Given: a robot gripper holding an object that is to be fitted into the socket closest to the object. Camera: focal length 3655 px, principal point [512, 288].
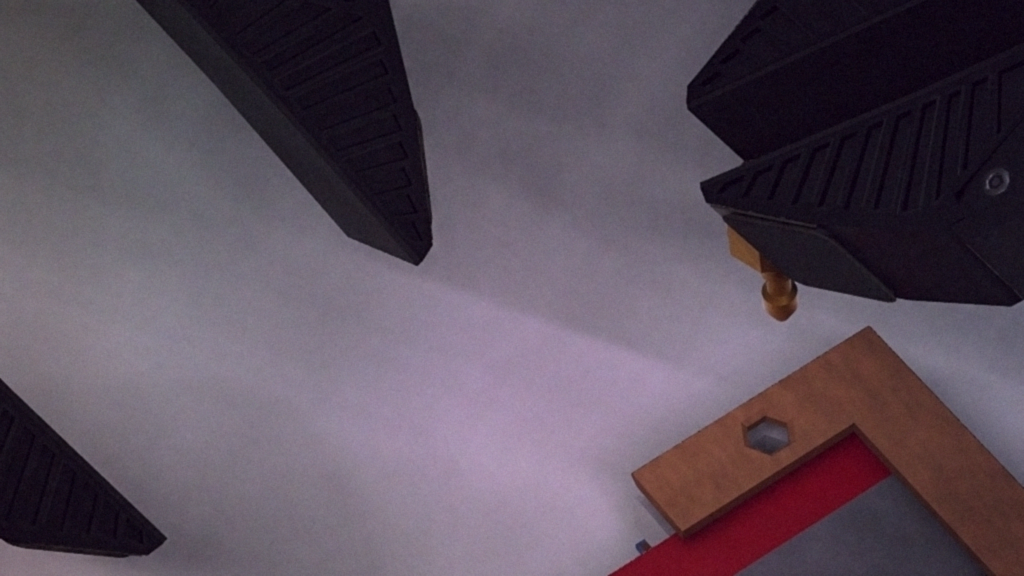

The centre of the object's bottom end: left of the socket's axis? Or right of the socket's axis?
right
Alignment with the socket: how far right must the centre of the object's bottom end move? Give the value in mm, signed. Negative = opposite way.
-2.4
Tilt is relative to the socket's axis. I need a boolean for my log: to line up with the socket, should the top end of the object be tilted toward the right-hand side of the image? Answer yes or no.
yes
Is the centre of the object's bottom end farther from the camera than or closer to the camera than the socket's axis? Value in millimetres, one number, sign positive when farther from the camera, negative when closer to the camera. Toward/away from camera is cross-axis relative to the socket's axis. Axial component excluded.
3.3
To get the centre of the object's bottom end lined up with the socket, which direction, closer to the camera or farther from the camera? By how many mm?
3.3 mm closer
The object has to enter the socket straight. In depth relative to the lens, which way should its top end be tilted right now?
Away from the lens
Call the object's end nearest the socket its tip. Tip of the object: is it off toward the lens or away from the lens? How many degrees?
Away from the lens, 2°
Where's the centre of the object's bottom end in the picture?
[781, 316]
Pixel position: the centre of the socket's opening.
[768, 431]
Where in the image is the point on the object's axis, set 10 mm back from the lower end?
[778, 282]
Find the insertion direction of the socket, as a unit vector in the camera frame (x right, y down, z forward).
[0.06, 0.59, 0.81]
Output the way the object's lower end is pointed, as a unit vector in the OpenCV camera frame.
[0.11, 0.55, 0.83]
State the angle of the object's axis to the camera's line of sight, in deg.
33
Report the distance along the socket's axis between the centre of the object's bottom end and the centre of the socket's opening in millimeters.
30.0 mm
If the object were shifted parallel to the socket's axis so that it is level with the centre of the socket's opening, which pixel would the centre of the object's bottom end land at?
[781, 415]
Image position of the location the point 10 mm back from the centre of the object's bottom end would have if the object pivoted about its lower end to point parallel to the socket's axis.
[782, 280]
